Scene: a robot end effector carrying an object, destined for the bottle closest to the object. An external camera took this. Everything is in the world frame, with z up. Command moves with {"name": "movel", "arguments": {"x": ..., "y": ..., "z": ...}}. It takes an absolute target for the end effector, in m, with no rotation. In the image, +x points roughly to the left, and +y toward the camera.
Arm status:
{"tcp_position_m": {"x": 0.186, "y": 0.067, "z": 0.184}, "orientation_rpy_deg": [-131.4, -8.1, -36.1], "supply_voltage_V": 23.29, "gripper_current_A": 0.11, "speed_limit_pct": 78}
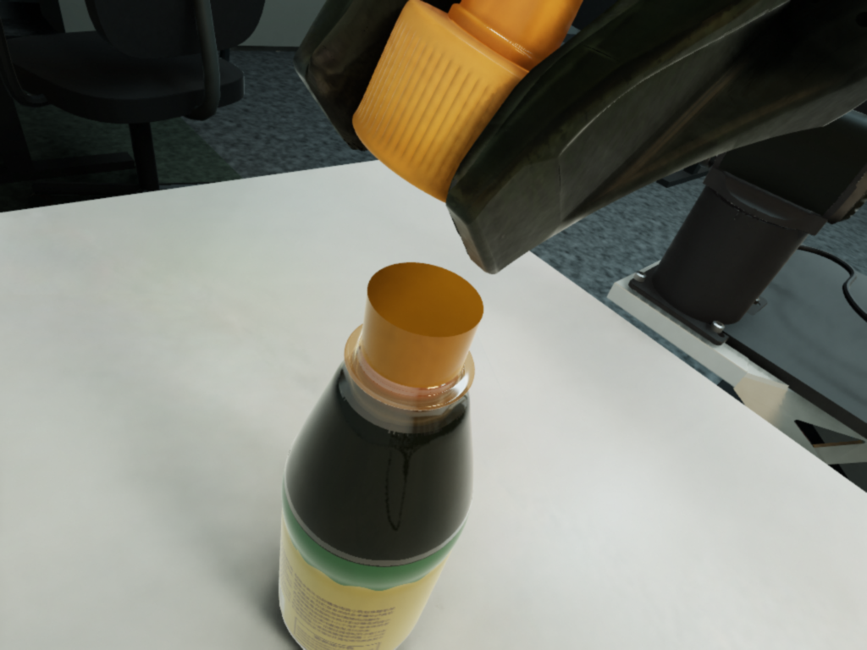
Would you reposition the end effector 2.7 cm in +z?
{"name": "movel", "arguments": {"x": 0.186, "y": 0.067, "z": 0.211}}
